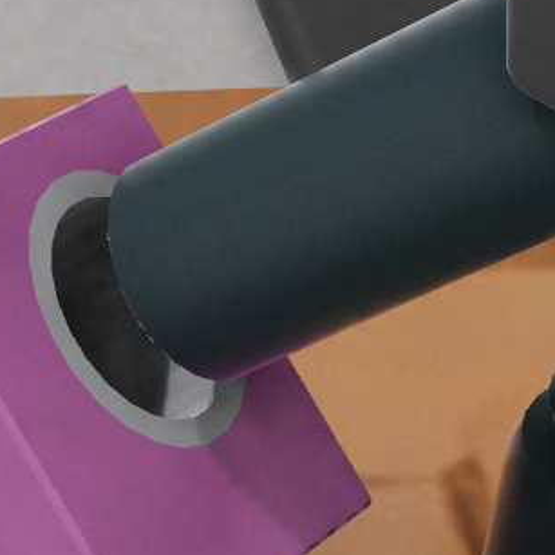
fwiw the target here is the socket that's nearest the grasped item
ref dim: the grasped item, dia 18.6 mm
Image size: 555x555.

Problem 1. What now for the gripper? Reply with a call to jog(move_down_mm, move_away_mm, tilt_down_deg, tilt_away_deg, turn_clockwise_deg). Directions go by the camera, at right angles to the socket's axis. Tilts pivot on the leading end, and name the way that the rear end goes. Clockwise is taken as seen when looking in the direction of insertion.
jog(0.7, 0.0, -5, 0, 0)
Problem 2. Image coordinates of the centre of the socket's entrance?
[140, 307]
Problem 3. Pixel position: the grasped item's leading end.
[181, 272]
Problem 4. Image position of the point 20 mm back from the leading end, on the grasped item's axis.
[379, 179]
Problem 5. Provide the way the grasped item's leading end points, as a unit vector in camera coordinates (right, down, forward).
[-0.76, 0.35, 0.55]
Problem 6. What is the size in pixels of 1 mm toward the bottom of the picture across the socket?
12.6
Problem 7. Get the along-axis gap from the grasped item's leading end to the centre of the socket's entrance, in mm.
5.1
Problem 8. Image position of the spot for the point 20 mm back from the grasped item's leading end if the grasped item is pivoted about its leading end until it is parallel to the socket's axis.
[369, 160]
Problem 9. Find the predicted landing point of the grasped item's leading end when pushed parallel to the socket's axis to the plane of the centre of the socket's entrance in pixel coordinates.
[135, 299]
